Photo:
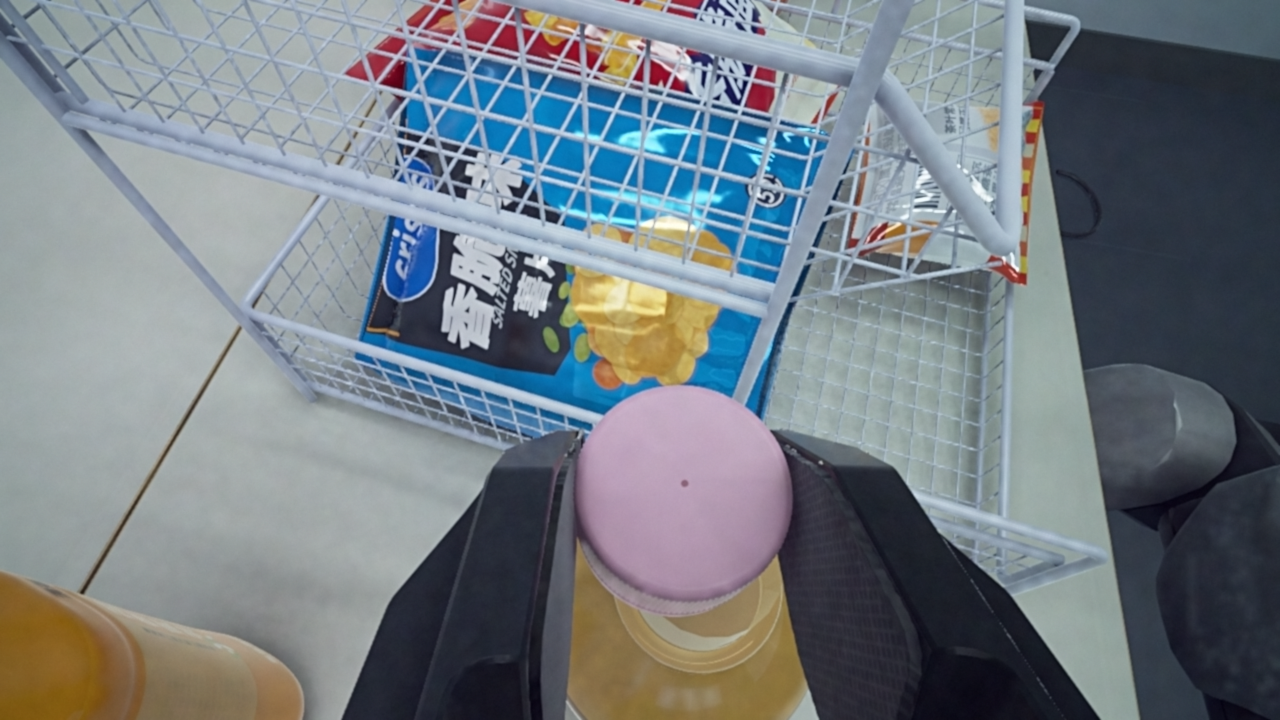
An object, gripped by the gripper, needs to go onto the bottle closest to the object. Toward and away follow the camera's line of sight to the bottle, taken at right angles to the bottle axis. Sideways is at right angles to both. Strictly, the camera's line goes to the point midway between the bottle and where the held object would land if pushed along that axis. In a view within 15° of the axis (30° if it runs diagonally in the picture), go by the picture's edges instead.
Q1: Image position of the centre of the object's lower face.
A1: (671, 515)

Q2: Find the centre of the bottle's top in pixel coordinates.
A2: (710, 558)

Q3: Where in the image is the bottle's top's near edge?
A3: (680, 630)

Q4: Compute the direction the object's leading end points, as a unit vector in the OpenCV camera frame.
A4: [-0.05, 0.44, 0.90]

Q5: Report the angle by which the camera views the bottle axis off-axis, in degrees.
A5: 15°

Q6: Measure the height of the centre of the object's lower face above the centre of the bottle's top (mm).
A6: 9 mm

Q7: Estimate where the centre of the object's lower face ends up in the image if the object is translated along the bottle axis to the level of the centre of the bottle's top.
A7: (667, 530)

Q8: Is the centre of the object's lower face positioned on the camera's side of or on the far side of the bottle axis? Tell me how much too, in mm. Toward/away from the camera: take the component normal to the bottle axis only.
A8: far side, 1 mm

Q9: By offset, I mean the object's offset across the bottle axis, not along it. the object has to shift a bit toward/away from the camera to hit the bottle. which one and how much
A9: toward, 1 mm

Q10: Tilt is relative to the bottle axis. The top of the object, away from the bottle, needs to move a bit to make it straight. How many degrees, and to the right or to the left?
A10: 2° to the left

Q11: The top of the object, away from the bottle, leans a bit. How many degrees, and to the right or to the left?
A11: 2° to the right

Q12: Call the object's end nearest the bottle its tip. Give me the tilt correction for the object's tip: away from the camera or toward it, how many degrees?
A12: Toward the camera, 3°

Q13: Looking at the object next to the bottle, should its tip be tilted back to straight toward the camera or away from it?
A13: Its tip should be tilted back toward the camera.

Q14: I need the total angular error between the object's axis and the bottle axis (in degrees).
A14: 4°
